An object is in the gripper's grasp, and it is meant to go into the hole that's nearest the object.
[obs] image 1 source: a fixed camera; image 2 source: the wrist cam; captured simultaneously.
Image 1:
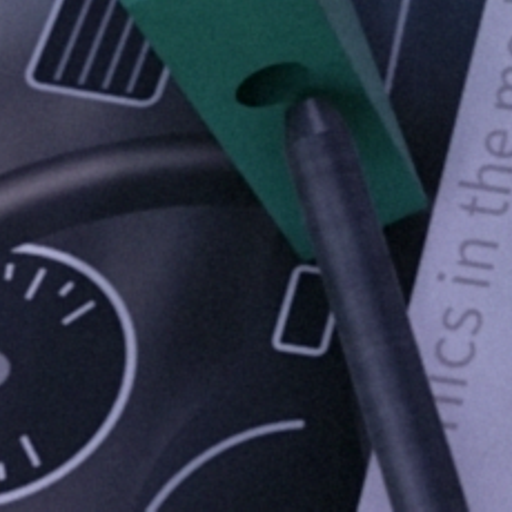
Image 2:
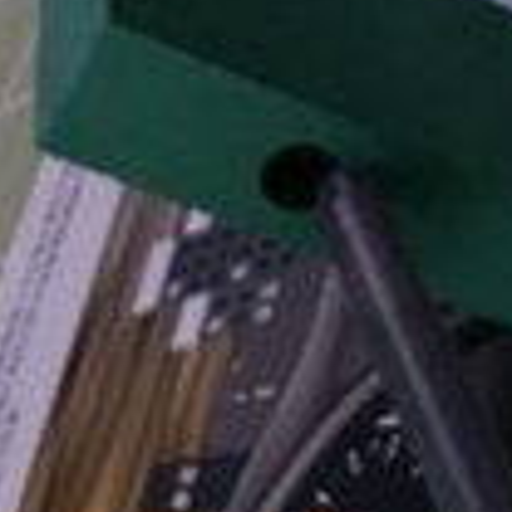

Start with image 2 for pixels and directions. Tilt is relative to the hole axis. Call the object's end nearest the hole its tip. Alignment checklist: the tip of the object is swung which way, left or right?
left

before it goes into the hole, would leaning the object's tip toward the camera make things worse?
yes

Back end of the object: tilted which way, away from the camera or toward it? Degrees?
Away from the camera, 11.3°

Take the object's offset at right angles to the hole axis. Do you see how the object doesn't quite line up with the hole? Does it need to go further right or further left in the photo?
It needs to go further left.

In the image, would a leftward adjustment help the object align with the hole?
Yes
